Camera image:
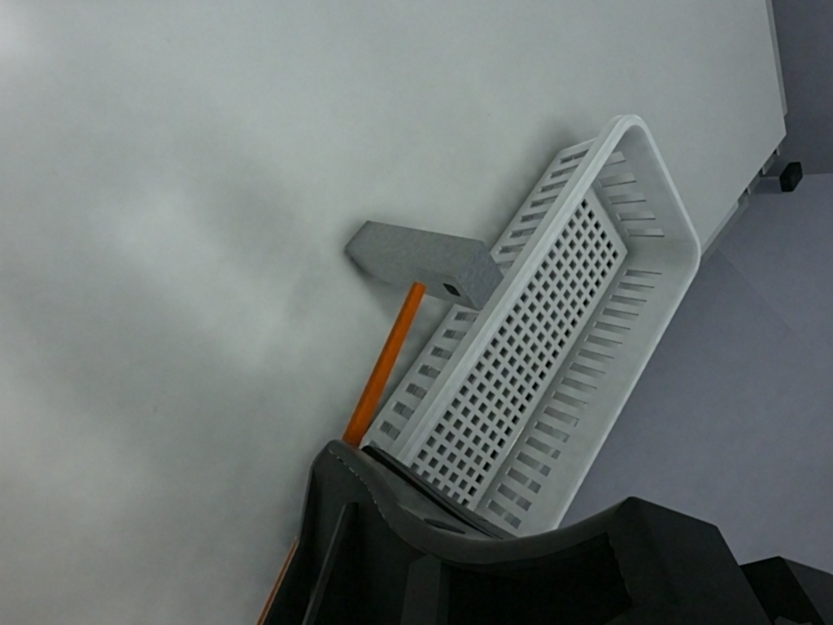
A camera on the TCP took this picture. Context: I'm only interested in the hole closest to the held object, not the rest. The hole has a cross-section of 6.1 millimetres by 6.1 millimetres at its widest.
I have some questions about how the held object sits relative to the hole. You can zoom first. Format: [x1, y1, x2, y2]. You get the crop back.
[350, 210, 520, 380]
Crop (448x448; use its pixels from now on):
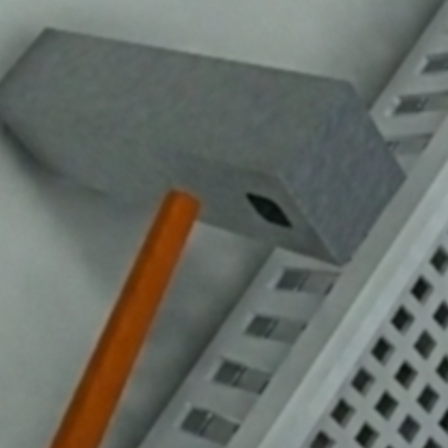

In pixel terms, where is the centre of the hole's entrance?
[269, 210]

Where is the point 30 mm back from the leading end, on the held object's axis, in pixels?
[85, 420]

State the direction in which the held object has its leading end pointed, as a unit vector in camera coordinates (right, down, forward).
[0.40, -0.91, 0.13]

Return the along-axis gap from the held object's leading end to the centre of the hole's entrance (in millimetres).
6 mm

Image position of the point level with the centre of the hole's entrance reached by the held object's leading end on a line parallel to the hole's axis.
[213, 158]

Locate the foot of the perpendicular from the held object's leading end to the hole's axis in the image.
[241, 247]

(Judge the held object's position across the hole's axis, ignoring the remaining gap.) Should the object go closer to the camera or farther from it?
Farther

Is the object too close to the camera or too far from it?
Too close

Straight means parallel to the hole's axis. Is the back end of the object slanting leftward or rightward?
It slants rightward.

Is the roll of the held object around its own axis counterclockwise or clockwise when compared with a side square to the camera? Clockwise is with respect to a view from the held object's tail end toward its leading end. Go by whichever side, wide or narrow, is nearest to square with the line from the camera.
clockwise

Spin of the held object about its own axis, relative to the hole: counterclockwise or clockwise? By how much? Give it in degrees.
Can't tell exactly from this view: somewhere between 5° clockwise and 24° counterclockwise. A closer look or another angle would help.

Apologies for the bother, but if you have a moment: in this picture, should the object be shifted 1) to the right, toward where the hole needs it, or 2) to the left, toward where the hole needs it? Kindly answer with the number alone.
1

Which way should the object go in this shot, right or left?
It should go right.

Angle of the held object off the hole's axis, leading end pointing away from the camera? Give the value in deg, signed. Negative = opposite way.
-8

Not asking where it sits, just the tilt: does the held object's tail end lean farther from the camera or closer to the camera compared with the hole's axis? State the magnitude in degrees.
farther, 8°
